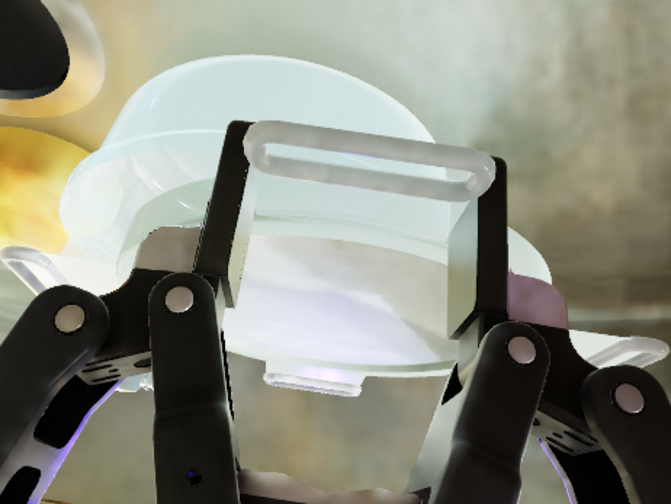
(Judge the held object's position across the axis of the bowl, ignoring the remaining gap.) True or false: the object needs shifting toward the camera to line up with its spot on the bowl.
True
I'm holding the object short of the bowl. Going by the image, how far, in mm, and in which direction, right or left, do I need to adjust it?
26 mm, left
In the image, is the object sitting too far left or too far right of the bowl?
Right
